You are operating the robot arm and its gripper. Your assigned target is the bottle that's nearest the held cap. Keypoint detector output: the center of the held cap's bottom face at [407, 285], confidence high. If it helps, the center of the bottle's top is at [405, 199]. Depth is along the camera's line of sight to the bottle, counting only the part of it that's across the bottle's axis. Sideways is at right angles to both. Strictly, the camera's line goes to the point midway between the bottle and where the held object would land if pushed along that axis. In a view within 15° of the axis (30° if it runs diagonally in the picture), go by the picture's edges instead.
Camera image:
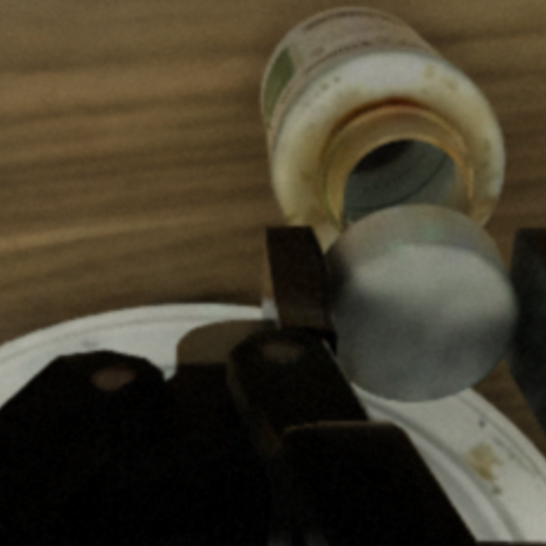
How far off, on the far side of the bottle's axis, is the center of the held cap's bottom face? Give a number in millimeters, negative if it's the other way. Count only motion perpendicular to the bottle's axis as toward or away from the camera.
+5.0
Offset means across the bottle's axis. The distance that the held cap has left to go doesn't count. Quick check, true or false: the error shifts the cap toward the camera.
False
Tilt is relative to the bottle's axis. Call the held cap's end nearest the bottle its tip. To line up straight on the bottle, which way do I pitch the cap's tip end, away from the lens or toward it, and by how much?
Away from the lens, 11°
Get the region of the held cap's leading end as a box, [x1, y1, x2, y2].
[312, 201, 502, 363]
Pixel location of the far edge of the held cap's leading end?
[442, 355]
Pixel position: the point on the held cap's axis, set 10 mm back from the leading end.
[420, 323]
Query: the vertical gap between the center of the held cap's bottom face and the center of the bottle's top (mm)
22.3 mm
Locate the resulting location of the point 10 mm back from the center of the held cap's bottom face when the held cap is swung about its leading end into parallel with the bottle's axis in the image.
[418, 310]
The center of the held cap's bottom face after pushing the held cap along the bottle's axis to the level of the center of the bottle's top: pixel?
[387, 240]
